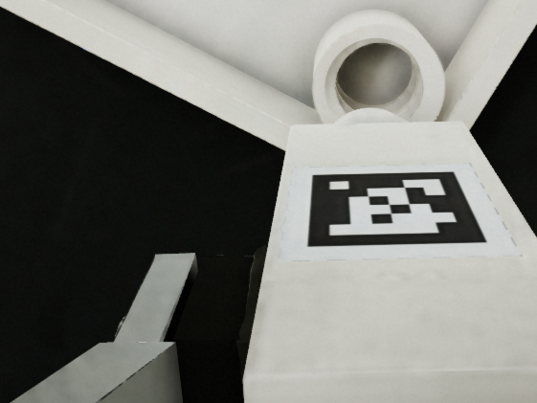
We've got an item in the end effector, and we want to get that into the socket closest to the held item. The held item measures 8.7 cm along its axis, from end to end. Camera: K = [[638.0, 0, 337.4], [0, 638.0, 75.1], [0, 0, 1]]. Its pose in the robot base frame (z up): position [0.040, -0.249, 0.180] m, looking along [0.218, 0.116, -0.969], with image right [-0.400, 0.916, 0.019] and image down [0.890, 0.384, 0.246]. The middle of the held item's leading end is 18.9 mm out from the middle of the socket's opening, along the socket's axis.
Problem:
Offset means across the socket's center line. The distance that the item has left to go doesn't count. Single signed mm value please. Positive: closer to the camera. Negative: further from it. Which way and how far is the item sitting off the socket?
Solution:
-8.3
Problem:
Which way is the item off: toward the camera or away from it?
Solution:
Away from the camera, 8.3 mm.
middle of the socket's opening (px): [375, 86]
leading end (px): [369, 150]
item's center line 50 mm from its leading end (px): [390, 278]
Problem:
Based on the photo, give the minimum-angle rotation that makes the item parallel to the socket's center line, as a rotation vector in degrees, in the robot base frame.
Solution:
[0, 0, 0]
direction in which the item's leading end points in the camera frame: [-0.01, -0.25, 0.97]
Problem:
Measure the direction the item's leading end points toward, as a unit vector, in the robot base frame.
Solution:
[0.00, 0.01, -1.00]
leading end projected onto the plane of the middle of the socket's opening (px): [364, 122]
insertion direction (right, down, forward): [-0.02, -0.25, 0.97]
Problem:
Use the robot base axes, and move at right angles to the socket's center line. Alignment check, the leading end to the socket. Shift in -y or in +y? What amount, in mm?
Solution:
-y, 1.2 mm
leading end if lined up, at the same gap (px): [382, 109]
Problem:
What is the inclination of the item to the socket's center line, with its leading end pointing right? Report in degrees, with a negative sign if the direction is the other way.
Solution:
0
